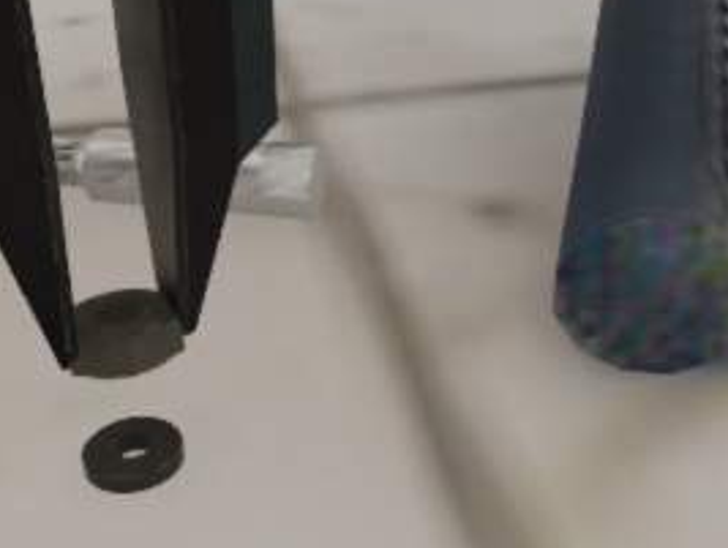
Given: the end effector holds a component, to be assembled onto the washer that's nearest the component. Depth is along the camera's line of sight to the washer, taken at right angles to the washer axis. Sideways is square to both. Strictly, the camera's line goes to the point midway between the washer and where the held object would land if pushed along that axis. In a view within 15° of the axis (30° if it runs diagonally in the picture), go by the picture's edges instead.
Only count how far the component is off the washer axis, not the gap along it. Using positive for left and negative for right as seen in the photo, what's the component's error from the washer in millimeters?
-1 mm
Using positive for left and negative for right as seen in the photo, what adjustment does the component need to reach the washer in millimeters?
+1 mm
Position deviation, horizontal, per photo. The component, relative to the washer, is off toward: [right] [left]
Right
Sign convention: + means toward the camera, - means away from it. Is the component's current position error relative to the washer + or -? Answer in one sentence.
The error is -.
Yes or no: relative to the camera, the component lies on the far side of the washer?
Yes
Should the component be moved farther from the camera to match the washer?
No
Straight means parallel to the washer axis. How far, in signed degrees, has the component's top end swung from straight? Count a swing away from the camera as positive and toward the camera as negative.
+7°
